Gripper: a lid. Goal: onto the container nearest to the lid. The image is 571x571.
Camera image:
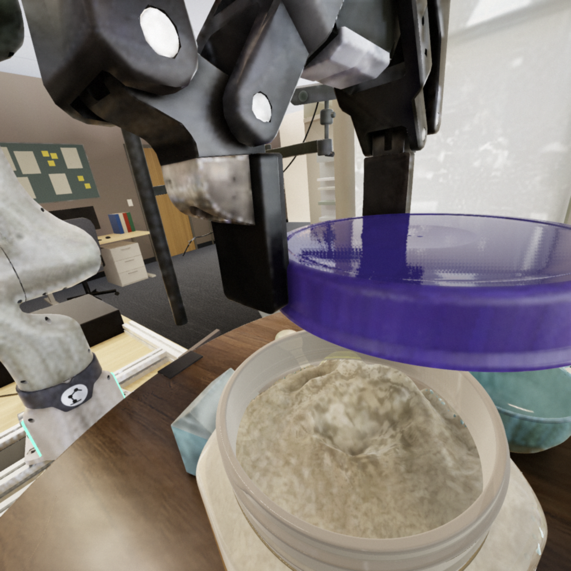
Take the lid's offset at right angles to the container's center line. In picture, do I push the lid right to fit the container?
No
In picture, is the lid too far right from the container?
Yes
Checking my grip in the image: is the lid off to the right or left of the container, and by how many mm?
Right, 19 mm
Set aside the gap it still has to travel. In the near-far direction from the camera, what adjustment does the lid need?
Move it nearer the camera.
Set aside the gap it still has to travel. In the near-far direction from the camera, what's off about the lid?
It's too far from the camera.
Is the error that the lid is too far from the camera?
Yes
